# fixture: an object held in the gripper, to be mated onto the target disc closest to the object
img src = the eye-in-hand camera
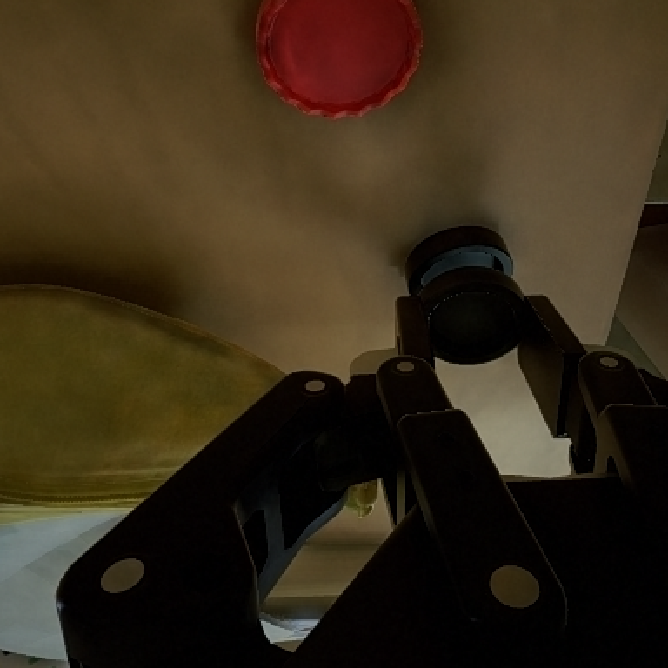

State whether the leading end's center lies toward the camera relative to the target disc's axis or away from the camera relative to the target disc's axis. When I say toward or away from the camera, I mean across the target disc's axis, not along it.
away
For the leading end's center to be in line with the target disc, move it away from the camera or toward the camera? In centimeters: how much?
toward, 0.3 cm
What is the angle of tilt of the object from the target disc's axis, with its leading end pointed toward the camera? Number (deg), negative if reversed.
-14.7
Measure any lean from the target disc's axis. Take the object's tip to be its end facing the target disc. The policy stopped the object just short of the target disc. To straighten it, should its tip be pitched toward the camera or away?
Its tip should be pitched toward the camera.
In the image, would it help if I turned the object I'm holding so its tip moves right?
No
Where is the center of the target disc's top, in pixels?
[461, 280]
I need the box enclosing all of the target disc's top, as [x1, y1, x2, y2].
[408, 244, 513, 313]
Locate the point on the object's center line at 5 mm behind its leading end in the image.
[471, 320]
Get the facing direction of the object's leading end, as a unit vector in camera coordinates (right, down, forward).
[-0.01, -0.58, 0.82]
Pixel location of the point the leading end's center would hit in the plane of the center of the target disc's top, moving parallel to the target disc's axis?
[462, 287]
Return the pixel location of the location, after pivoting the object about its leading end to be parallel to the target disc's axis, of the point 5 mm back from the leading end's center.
[473, 322]
